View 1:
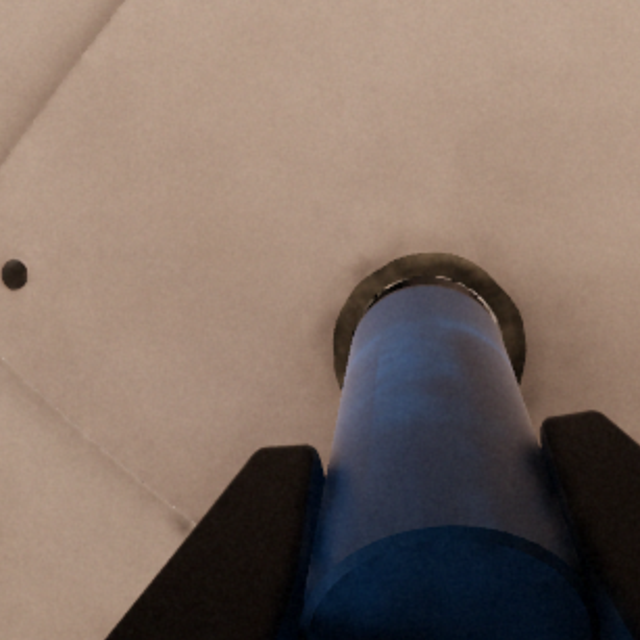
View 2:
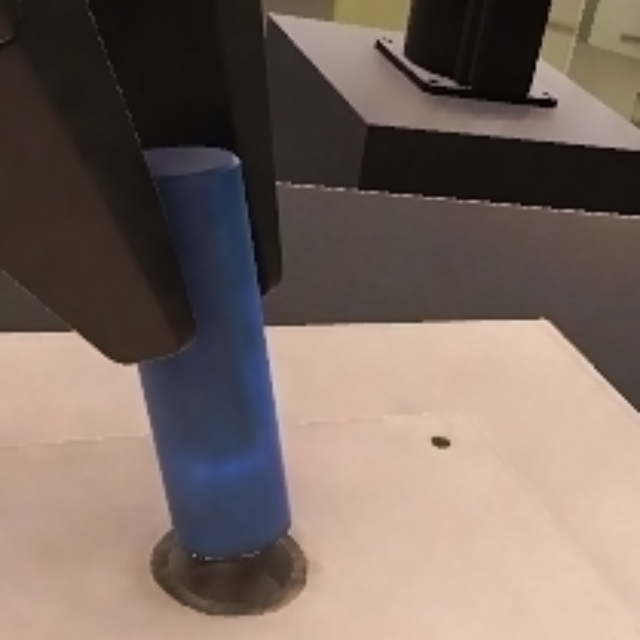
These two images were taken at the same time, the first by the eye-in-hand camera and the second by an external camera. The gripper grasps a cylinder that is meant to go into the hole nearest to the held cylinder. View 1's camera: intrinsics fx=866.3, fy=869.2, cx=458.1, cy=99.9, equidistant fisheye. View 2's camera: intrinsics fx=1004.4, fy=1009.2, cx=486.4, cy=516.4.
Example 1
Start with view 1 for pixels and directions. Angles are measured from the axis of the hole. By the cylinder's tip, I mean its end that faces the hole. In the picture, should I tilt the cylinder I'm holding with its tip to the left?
No
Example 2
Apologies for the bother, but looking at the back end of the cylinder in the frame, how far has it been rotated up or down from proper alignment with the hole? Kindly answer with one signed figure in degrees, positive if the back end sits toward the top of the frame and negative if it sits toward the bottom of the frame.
-15°
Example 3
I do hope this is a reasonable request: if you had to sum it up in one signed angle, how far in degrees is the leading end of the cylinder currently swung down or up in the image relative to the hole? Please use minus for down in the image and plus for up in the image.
+15°
